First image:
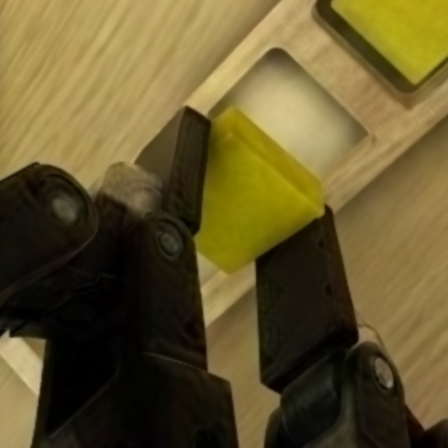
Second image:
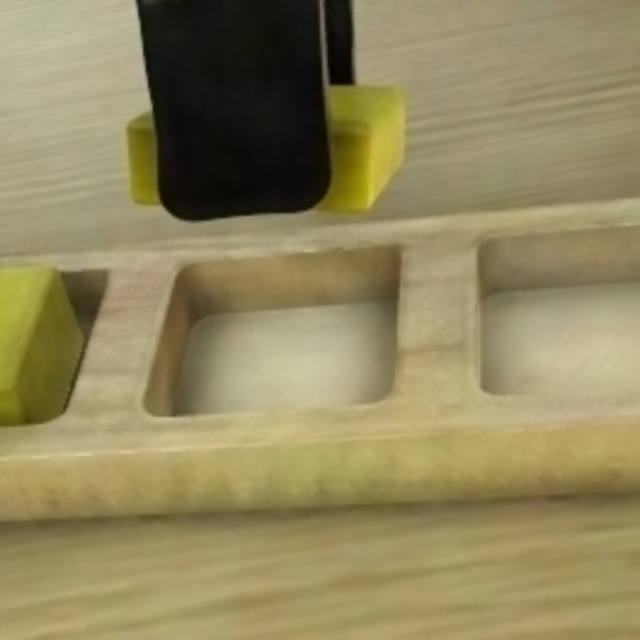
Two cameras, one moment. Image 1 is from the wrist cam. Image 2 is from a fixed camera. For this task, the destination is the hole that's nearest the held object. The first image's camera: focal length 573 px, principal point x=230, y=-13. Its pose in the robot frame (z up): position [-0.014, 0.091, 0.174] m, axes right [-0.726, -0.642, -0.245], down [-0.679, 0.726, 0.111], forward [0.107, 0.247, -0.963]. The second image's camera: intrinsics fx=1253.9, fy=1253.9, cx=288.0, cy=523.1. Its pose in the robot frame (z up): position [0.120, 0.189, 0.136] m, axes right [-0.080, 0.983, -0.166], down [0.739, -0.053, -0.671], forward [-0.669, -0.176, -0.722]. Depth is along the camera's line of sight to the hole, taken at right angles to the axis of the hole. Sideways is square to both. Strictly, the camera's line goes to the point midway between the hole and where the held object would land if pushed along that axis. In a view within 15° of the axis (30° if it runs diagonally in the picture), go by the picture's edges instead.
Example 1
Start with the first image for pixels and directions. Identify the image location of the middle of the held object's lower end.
x=232, y=176
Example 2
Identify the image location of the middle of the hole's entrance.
x=280, y=135
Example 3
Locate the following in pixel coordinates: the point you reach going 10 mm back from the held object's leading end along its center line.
x=230, y=207
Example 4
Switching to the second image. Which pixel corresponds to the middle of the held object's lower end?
x=275, y=183
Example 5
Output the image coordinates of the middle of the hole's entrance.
x=276, y=326
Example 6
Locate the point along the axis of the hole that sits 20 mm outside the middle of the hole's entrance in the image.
x=253, y=219
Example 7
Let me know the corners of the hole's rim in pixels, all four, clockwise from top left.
x=178, y=260, x=403, y=242, x=392, y=403, x=137, y=418
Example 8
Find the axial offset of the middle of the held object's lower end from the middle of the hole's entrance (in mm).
28.7 mm
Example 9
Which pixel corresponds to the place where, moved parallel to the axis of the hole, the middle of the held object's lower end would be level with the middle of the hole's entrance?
x=307, y=344
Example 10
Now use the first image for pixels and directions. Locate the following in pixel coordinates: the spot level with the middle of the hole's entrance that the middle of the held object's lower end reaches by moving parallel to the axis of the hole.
x=255, y=135
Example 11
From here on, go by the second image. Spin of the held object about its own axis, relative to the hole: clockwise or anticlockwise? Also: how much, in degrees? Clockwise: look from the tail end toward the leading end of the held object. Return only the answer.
clockwise, 6°
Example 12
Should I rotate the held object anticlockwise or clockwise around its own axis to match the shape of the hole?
anticlockwise
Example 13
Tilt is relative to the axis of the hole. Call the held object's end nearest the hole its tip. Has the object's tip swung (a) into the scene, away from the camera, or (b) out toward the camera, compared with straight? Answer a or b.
b
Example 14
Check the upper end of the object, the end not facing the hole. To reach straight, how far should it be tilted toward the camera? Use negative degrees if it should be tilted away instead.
18°
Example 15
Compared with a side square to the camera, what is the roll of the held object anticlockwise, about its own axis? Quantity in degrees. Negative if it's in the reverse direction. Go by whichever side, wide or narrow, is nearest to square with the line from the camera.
-14
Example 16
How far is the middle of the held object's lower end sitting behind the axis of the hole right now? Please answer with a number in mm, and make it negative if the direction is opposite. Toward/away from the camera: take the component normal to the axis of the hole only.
-6.0
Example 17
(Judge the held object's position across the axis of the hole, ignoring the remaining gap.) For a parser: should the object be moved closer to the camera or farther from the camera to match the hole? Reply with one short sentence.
It should be moved farther from the camera.
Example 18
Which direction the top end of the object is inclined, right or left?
It is inclined to the right.
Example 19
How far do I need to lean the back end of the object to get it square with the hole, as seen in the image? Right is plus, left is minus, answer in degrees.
-10°
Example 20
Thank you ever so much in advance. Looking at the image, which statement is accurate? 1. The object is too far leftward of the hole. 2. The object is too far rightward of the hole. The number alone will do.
2
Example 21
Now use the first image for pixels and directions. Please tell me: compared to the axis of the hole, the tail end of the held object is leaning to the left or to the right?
right
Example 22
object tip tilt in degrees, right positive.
-17
